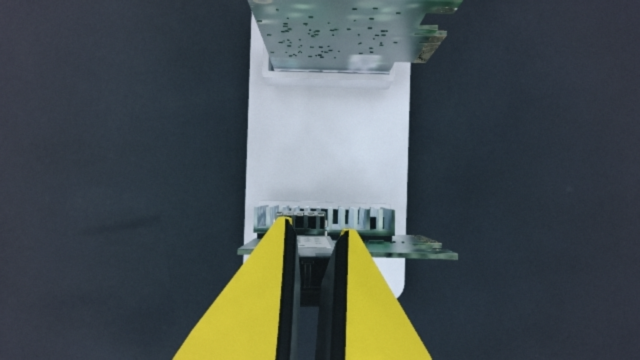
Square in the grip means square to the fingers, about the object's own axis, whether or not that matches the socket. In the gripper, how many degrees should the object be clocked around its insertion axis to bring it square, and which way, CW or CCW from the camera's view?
5° CW
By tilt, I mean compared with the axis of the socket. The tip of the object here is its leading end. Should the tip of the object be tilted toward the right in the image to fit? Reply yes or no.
yes
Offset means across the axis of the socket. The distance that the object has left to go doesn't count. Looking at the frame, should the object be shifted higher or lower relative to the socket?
Higher
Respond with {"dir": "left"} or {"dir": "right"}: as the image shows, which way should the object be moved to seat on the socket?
{"dir": "left"}
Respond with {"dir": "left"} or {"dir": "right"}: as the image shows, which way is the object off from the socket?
{"dir": "right"}
